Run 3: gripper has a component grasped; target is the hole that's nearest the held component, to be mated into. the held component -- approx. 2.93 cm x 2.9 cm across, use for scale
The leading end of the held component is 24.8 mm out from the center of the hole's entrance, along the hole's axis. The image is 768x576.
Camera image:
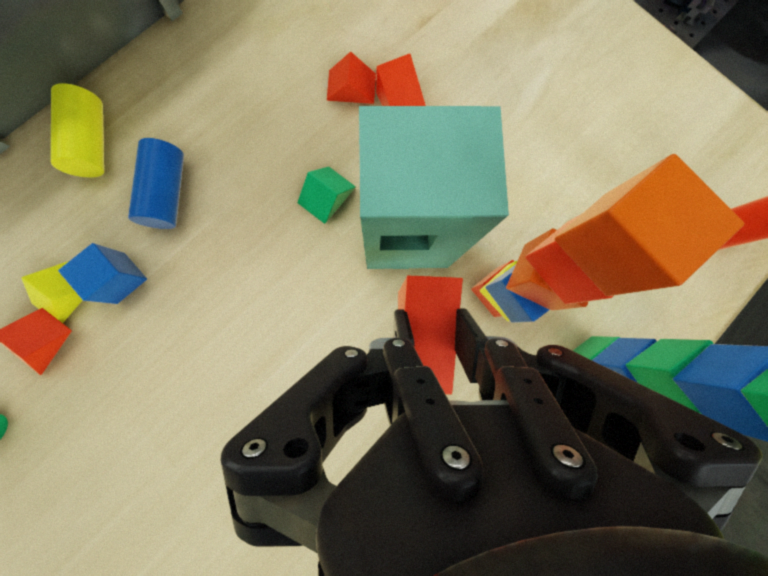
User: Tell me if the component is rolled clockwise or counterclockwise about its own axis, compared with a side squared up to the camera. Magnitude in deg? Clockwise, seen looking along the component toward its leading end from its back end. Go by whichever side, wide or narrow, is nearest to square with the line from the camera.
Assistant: clockwise, 15.8°
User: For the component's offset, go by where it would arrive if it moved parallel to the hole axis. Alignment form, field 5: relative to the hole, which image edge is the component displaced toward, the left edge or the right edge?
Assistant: Right edge
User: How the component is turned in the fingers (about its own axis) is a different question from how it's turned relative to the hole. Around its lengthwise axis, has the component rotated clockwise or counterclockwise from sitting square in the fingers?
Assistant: clockwise
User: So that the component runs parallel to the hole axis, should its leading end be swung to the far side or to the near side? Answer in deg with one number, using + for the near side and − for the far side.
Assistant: 10.8
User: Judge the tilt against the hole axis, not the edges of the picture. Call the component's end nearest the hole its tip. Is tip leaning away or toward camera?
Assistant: away
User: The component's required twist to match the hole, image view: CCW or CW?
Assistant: CCW
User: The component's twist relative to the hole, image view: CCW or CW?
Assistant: CW
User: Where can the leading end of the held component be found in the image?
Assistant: [428, 285]
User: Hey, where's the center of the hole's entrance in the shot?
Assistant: [406, 243]
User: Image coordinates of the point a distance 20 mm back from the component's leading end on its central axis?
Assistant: [429, 320]
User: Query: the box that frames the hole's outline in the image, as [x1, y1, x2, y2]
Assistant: [379, 235, 438, 250]
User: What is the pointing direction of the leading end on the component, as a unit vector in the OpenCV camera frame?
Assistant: [0.00, -0.95, 0.32]
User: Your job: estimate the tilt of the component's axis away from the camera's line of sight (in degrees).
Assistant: 71.3°
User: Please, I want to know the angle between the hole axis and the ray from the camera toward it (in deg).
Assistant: 74.3°
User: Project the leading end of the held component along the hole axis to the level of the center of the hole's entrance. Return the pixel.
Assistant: [426, 242]
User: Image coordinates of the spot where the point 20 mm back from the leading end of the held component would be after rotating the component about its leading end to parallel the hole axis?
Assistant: [429, 321]
